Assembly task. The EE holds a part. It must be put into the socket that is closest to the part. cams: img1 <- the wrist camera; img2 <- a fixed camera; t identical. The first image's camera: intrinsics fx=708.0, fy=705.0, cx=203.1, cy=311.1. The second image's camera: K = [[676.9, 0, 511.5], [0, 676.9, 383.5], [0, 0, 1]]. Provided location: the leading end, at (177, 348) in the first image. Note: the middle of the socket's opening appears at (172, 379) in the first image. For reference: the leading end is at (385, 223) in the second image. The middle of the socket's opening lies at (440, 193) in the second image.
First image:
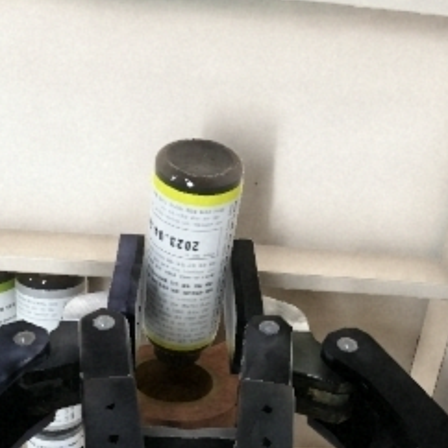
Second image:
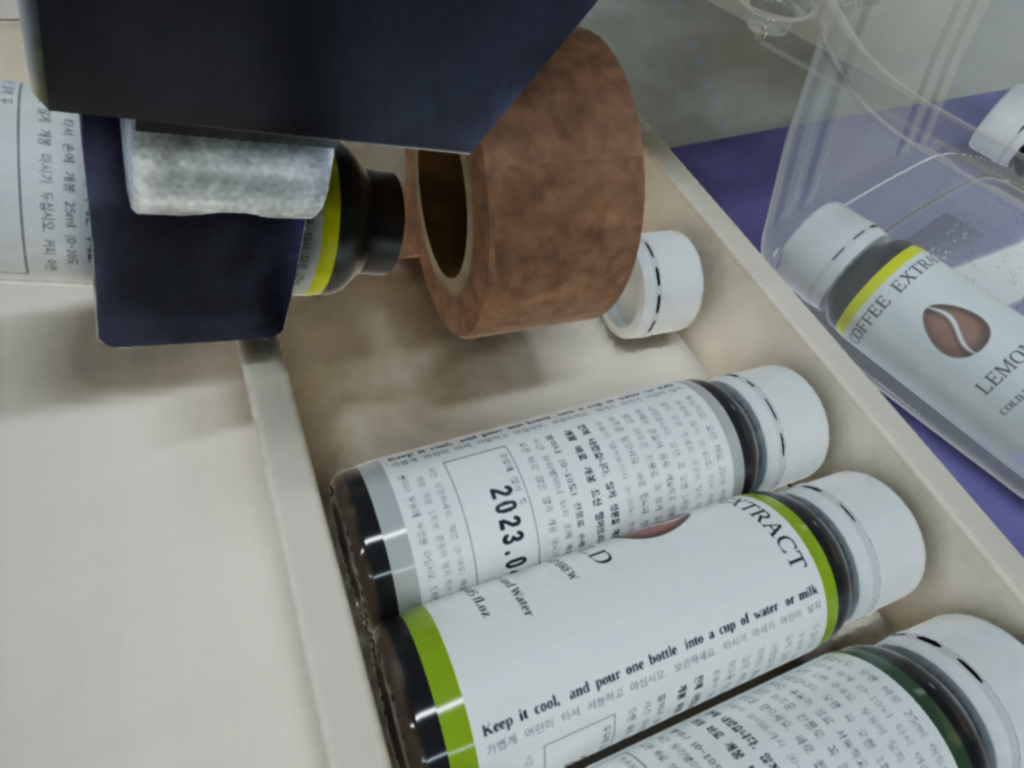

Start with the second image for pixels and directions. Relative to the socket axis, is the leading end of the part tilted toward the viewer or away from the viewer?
Away
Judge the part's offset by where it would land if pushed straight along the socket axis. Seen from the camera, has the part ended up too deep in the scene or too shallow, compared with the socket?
Too deep
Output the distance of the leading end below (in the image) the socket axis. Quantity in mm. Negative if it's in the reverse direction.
3.7
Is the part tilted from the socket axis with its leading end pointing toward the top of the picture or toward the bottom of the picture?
Down
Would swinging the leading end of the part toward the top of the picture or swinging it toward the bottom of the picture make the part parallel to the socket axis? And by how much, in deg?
11° up
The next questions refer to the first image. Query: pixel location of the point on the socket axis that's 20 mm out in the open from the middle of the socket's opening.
(179, 324)
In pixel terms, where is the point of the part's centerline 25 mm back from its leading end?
(184, 289)
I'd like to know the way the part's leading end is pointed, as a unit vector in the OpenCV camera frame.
[-0.11, 0.74, 0.67]
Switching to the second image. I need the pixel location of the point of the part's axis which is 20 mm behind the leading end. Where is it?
(252, 209)
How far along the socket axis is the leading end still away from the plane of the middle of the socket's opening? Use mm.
8.5 mm
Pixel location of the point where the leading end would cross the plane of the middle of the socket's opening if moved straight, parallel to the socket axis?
(437, 218)
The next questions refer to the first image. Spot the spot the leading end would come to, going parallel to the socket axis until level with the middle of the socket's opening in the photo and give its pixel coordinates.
(174, 370)
